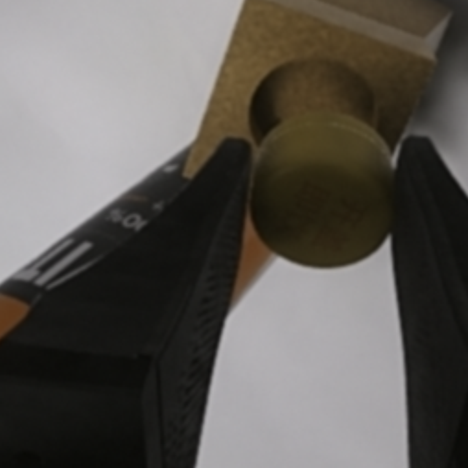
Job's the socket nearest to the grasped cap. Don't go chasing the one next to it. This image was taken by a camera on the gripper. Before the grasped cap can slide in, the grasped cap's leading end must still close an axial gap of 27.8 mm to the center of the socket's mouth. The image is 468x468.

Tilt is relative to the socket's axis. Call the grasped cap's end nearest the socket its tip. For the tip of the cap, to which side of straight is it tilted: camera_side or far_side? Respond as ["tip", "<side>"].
["tip", "camera_side"]
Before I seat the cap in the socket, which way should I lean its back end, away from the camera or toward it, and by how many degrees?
Toward the camera, by 9 degrees.
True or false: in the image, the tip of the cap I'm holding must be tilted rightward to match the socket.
False
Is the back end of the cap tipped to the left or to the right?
left
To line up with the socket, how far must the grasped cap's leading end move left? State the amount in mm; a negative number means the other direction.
2.2
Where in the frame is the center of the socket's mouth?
[313, 118]
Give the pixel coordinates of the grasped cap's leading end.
[324, 168]
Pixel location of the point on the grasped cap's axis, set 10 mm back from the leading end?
[322, 198]
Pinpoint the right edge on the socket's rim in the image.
[378, 115]
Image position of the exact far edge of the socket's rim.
[315, 175]
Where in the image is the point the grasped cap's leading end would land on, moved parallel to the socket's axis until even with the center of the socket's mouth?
[321, 118]
